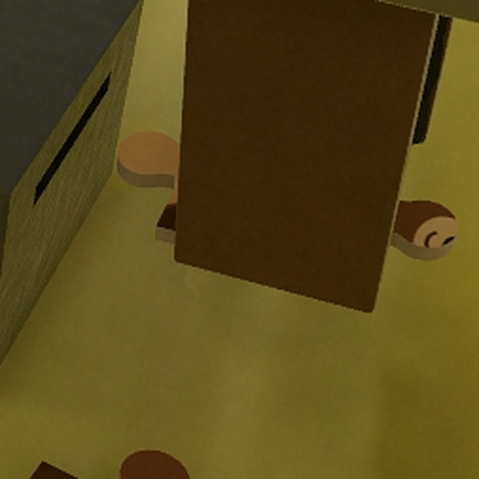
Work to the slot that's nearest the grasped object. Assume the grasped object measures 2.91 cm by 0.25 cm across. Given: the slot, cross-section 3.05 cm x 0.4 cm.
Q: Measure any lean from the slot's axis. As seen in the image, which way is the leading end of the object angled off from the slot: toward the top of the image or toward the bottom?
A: bottom

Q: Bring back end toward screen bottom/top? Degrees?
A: Toward screen bottom, 4°

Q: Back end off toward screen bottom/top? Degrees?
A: Toward screen top, 4°

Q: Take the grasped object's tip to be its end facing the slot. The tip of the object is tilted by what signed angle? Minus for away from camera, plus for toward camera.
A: -4°

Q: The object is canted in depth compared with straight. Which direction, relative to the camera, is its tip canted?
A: Away from the camera
